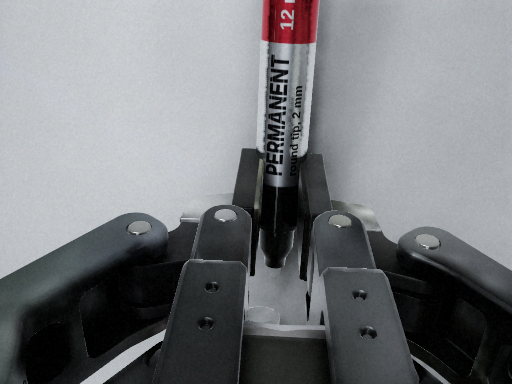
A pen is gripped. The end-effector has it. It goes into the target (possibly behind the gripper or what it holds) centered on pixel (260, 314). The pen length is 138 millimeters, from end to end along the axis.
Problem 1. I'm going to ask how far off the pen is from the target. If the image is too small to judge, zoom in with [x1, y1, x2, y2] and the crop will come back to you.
[200, 170, 370, 340]
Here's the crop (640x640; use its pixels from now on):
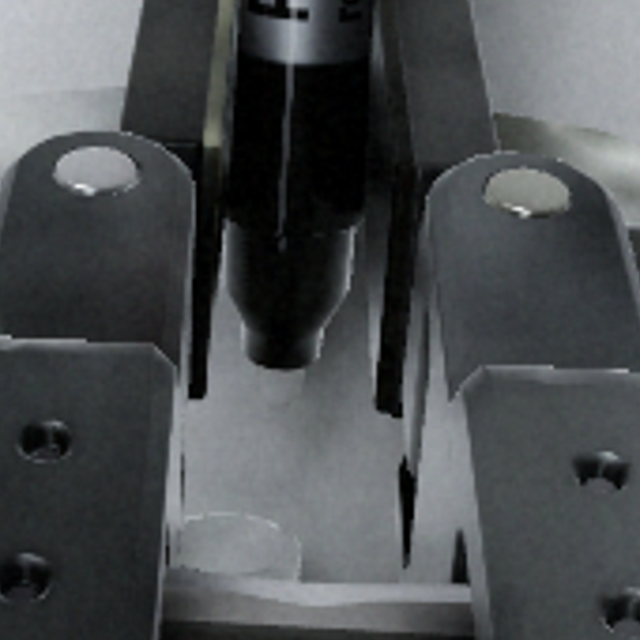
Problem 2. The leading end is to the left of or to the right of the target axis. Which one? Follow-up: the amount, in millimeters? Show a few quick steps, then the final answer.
Leading end at (277, 408), target at (226, 543)
Gap along the axis ≈ 13.2 mm
Pushed straight in, it lands at (273, 545)
Its miss has a component of 46.7 px to the right
Scale that way ≈ 11.08 px/mm
Offset = 46.7 / 11.08 = 4.2 mm
=> 4.2 mm right
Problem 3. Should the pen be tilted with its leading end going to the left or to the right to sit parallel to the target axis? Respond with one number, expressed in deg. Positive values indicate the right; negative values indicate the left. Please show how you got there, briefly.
Leading end at (277, 408)
30 mm back along its center line: (296, 100)
If it were straight, that would be at (288, 78)
The difference has a component of 8.0 px to the right
At about 11.93 px/mm, that's 8.0 / 11.93 = 0.7 mm
Its back end leans asin(0.7 / 30) = 1° that way, so its leading end points to the left
=> 1
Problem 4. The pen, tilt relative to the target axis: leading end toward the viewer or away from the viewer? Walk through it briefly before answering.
If it were straight, the pen would be seen about 68° from end-on
It's seen about 57° from end-on
Its back end leans 68 - 57 = 11° toward the viewer, so its leading end points away from the viewer
=> away
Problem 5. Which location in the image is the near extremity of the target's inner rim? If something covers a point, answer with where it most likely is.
(224, 574)
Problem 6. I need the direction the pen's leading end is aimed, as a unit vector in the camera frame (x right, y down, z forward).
[-0.04, 0.92, 0.40]
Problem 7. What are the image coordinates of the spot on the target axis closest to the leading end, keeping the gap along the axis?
(230, 406)
